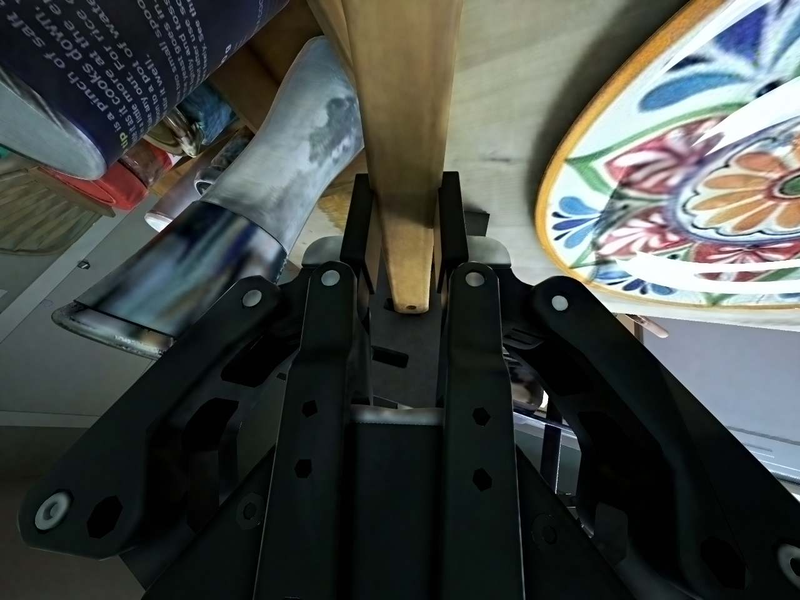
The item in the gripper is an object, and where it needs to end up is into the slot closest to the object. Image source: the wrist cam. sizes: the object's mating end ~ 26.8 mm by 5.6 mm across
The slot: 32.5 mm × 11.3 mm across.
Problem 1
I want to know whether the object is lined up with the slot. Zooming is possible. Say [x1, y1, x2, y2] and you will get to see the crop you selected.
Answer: [330, 220, 460, 350]
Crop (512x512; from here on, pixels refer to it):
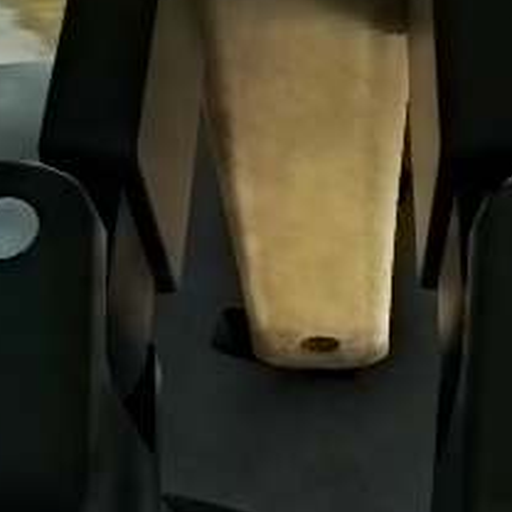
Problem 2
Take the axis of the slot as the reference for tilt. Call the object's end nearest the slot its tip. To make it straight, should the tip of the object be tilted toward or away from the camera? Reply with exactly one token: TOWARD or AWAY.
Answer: TOWARD
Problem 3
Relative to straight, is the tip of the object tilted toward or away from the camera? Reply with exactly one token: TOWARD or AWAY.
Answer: AWAY
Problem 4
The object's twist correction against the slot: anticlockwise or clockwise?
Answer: The twist correction is clockwise.
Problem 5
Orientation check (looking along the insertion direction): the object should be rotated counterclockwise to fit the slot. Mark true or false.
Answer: False
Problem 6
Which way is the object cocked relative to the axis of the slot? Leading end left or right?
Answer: Left
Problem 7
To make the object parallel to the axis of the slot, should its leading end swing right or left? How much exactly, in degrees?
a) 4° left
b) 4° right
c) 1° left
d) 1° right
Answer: b
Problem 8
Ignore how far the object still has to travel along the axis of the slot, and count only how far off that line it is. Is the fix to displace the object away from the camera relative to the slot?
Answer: Yes
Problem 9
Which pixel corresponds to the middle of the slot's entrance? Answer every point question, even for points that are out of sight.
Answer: [286, 342]
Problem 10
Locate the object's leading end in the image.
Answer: [321, 356]
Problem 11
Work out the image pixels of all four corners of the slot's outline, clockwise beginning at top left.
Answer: [223, 304], [367, 335], [353, 383], [207, 350]
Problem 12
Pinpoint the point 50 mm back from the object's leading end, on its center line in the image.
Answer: [317, 254]
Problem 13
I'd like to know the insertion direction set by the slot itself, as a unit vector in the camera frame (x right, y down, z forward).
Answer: [0.14, 0.42, 0.90]
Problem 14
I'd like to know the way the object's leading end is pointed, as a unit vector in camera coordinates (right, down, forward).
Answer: [0.05, 0.37, 0.93]
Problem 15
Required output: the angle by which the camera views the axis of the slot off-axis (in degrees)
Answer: 24°
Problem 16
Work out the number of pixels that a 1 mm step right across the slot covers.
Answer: 4.7
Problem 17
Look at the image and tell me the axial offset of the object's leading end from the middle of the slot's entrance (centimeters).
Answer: 0.22 cm
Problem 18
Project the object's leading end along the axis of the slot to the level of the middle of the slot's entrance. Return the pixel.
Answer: [322, 360]
